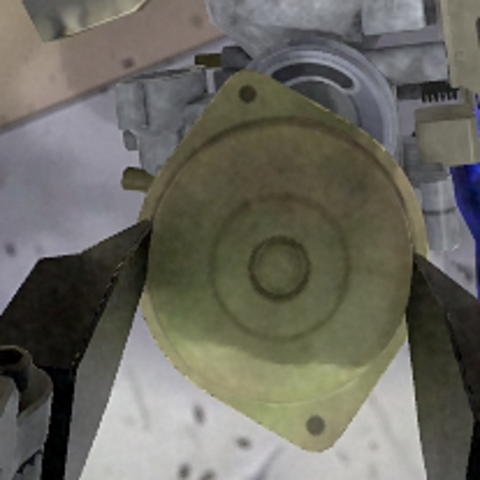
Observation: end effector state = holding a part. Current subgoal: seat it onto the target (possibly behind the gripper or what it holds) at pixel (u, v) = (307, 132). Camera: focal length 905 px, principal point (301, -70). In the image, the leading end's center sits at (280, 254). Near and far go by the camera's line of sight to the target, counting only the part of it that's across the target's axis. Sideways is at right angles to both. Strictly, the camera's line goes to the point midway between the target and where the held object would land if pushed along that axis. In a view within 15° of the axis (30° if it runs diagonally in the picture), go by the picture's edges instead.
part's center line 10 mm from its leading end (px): (279, 265)
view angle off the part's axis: 11 degrees
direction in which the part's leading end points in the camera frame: [-0.01, 0.16, 0.99]
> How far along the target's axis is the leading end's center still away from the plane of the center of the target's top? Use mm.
Unclear from nearly end-on: roughly 10 to 30 mm. A look from the side would help.
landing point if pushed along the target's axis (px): (295, 215)
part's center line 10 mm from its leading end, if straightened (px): (273, 274)
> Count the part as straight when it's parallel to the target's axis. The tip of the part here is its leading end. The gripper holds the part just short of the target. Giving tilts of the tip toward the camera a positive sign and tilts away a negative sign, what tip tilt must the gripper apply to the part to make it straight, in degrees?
+10°
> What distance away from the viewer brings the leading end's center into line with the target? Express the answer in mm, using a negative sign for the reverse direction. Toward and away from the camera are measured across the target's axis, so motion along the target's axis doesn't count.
-16.3
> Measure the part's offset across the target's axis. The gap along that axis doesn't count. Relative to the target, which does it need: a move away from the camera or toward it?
toward
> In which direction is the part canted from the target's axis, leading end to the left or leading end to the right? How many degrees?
left, 3 degrees
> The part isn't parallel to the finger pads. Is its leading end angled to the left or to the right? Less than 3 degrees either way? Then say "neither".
neither
